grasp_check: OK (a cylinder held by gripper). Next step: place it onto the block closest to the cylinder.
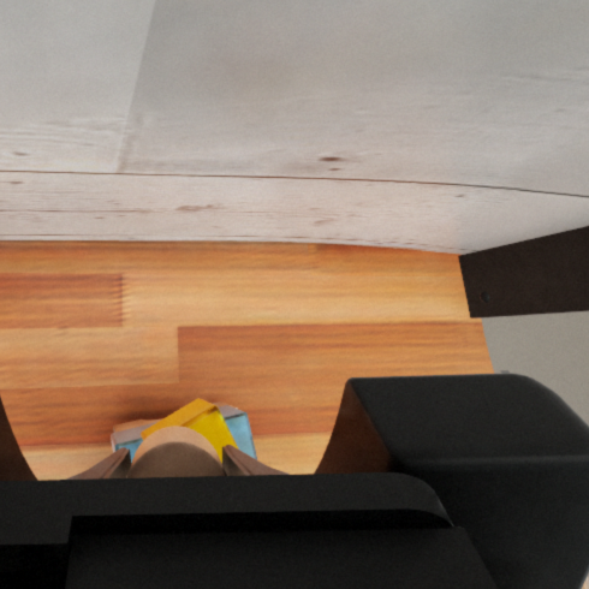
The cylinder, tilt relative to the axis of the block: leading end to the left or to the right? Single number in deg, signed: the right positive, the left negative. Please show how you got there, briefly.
Leading end at [176, 476]
10 mm back along its center line: [176, 484]
If it were straight, that would be at [183, 485]
The difference has a component of 6.4 px to the left
At about 3.33 px/mm, that's 6.4 / 3.33 = 1.9 mm
Its tail end leans asin(1.9 / 10) = 11° that way, so its leading end points to the right
Final answer: 11

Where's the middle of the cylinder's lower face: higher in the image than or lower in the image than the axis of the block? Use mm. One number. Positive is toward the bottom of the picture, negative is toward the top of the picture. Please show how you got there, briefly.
Leading end at [176, 476], block at [202, 462]
Gap along the axis ≈ 29.1 mm
Pushed straight on, it lands at [161, 456]
Its miss has a component of 7.4 px toward the top of the picture
Scale that way ≈ 3.01 px/mm
Offset = 7.4 / 3.01 = 2.5 mm
Final answer: -2.5

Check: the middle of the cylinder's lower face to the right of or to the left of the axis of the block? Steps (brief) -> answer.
Leading end at [176, 476], block at [202, 462]
Gap along the axis ≈ 29.1 mm
Pushed straight on, it lands at [161, 456]
Its miss has a component of 41.0 px to the left
Scale that way ≈ 2.65 px/mm
Offset = 41.0 / 2.65 = 15.5 mm
Final answer: Left

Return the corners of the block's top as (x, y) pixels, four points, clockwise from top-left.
[149, 445], [217, 404], [254, 478], [185, 524]

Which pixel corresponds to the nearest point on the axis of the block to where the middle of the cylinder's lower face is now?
[224, 483]

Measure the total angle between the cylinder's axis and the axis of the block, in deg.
11
